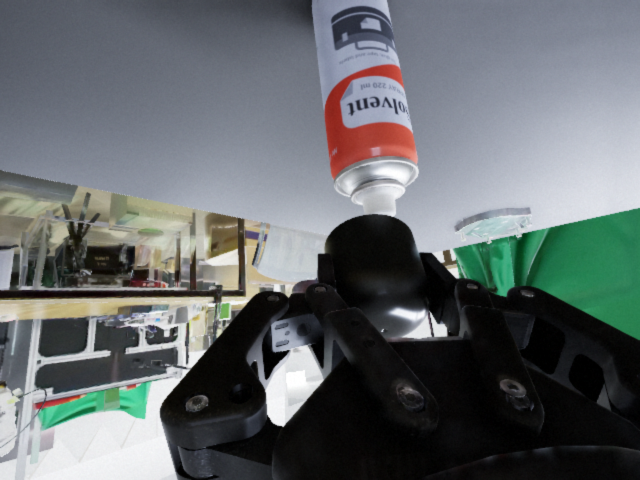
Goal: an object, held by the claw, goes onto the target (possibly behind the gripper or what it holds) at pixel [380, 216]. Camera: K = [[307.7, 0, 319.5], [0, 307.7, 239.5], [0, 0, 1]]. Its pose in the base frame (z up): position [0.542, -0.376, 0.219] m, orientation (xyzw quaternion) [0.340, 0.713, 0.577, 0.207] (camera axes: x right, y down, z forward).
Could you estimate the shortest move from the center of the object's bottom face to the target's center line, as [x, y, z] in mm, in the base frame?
[-9.7, 3.1, 0.0]

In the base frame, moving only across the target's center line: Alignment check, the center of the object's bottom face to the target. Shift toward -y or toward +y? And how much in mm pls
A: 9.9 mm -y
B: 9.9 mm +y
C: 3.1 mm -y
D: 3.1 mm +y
D

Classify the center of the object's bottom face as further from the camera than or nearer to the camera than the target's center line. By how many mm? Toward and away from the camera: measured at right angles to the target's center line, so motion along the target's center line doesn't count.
3.0 mm further

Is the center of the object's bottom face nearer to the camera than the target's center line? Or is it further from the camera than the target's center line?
Further

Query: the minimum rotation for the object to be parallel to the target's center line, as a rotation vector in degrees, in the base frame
[-23, 20, 0]

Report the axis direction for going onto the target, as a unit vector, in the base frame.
[0.00, 0.00, -1.00]

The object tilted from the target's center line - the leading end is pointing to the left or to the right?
Left

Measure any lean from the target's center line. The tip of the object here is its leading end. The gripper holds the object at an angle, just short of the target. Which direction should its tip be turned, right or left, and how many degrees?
Right, 2.7 degrees

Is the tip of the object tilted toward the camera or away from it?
away

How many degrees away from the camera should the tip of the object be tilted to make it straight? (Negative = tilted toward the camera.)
-30.3°
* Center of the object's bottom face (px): [368, 247]
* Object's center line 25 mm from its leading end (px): [375, 281]
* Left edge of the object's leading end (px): [325, 255]
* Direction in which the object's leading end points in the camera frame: [-0.03, -0.71, 0.70]
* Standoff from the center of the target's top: 16.6 mm
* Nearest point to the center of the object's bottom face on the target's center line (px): [385, 244]
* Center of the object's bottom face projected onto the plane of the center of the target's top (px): [364, 220]
